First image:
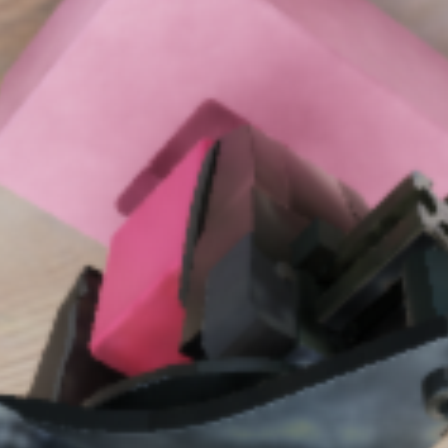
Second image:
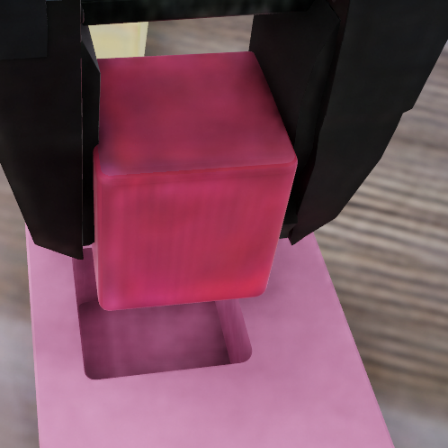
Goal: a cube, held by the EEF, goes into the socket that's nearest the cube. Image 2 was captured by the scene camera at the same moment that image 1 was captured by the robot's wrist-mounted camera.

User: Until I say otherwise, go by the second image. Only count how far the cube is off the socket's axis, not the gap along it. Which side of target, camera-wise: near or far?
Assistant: Far.
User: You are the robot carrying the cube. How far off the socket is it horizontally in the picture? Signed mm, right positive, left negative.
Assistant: +2 mm
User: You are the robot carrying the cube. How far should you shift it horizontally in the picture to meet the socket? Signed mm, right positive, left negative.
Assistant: -2 mm
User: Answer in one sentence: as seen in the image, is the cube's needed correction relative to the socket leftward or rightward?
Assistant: Its needed correction is leftward.
